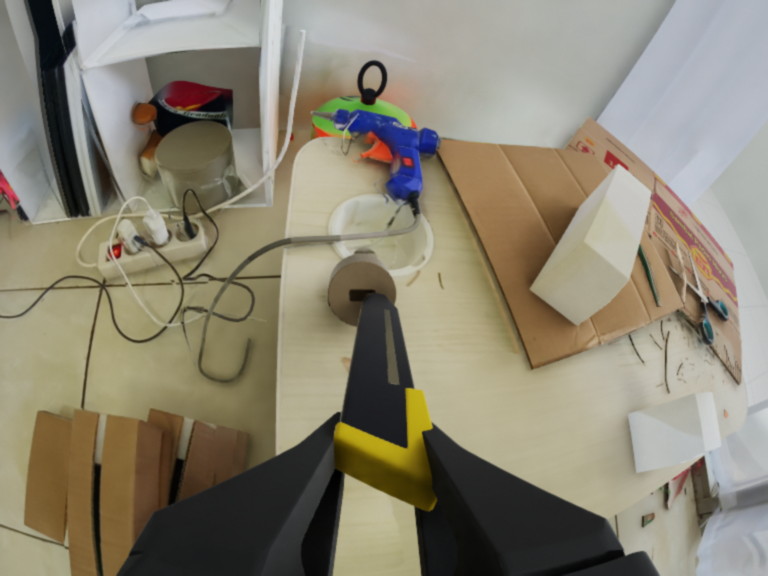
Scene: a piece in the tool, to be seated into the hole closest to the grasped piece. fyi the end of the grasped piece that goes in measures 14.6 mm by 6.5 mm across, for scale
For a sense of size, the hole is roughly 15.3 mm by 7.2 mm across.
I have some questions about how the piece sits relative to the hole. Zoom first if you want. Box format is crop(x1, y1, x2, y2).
crop(320, 260, 430, 370)
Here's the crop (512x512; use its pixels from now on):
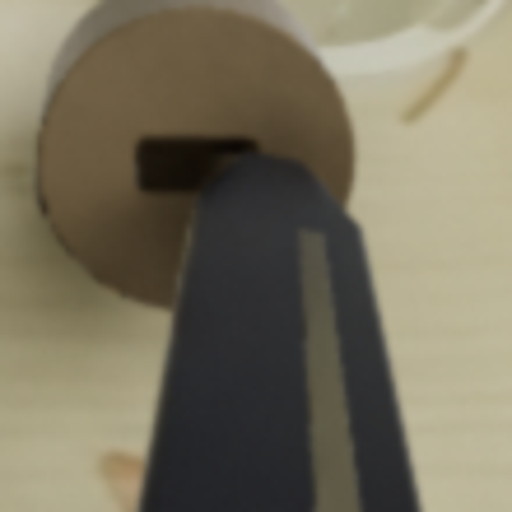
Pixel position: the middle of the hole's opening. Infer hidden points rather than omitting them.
(197, 165)
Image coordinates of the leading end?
(273, 165)
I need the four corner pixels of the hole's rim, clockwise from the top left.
(135, 136), (259, 137), (257, 193), (134, 192)
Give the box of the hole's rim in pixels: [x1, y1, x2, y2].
[134, 136, 259, 193]
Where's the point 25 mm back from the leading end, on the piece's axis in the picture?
(273, 240)
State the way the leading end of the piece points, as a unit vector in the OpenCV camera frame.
[-0.02, -0.30, 0.95]
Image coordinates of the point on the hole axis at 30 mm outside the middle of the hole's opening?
(211, 248)
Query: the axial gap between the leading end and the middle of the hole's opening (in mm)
2.1
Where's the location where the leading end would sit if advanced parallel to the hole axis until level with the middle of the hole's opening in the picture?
(271, 160)
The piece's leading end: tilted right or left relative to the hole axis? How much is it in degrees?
6 degrees right
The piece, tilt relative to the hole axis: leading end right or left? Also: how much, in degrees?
6 degrees right
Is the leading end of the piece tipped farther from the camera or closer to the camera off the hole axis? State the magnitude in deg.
0 degrees
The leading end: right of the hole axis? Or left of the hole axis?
right
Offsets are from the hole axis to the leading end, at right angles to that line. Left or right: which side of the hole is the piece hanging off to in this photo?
right
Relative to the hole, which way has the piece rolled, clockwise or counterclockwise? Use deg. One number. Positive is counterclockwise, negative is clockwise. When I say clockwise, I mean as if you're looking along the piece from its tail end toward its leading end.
-10
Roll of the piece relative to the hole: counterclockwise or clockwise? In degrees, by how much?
10 degrees clockwise
